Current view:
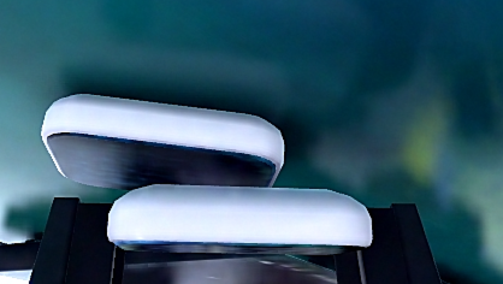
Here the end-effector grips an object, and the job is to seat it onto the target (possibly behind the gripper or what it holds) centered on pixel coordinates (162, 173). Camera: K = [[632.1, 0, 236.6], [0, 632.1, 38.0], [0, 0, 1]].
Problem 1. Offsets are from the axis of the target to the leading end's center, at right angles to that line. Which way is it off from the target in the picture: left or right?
Right
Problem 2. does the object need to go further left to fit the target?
yes
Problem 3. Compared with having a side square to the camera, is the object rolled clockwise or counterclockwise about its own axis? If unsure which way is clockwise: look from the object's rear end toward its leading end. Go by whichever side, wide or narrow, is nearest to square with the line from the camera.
clockwise
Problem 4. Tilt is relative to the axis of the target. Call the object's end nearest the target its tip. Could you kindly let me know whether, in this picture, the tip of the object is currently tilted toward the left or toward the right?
The tip is tilted toward the left.
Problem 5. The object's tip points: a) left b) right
a
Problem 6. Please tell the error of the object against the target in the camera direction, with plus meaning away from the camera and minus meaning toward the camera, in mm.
-5.0 mm
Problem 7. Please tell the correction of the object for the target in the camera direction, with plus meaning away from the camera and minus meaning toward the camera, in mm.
+5.0 mm
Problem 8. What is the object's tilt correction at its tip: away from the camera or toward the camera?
The tip needs 8.1° away from the camera.
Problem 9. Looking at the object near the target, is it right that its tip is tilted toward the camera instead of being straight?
Yes
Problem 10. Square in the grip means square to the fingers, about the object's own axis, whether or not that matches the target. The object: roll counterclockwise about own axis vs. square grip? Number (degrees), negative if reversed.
-1.6
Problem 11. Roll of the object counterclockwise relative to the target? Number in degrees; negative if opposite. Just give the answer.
-1.4
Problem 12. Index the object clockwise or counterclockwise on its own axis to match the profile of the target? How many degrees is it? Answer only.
1.4° counterclockwise
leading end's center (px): (236, 193)
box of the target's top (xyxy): [41, 133, 280, 204]
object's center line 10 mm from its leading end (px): (235, 246)
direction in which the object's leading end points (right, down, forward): [0.02, -0.93, 0.36]
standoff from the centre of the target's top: 3.8 mm
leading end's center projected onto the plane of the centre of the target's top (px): (238, 175)
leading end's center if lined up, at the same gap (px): (159, 191)
